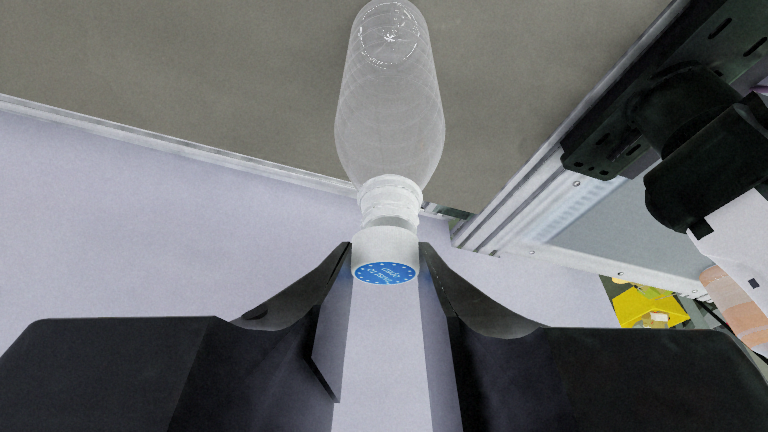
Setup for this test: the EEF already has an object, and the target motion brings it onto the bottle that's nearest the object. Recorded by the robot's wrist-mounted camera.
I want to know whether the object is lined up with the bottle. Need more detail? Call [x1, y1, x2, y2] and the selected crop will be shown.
[310, 200, 420, 310]
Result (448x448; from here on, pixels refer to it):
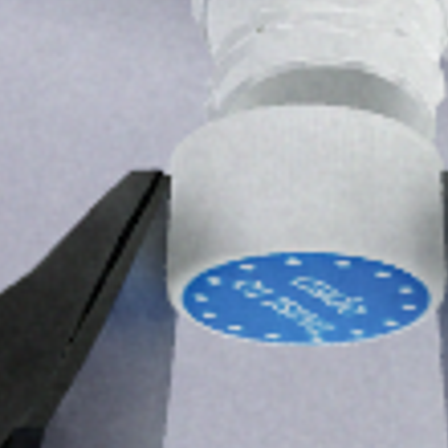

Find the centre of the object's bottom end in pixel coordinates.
x=306, y=171

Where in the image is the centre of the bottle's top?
x=324, y=130

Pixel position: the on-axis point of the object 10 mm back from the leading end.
x=305, y=254

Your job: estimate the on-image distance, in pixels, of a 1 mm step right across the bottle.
9.0

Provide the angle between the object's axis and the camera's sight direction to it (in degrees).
63

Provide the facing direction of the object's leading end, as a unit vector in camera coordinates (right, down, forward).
[0.01, -0.85, 0.52]

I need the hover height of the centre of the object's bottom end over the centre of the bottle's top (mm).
3.6

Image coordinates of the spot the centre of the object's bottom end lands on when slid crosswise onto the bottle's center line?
x=324, y=157

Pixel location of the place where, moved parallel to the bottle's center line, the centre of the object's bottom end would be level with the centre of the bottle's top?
x=306, y=144

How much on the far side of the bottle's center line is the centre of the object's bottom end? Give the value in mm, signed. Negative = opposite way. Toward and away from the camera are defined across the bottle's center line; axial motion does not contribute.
2.7

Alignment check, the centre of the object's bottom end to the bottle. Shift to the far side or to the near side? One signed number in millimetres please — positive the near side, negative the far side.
2.7

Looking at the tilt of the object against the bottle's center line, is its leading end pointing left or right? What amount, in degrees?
1° left

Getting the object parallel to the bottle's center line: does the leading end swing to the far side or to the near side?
far side

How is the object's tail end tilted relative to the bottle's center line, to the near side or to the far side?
far side
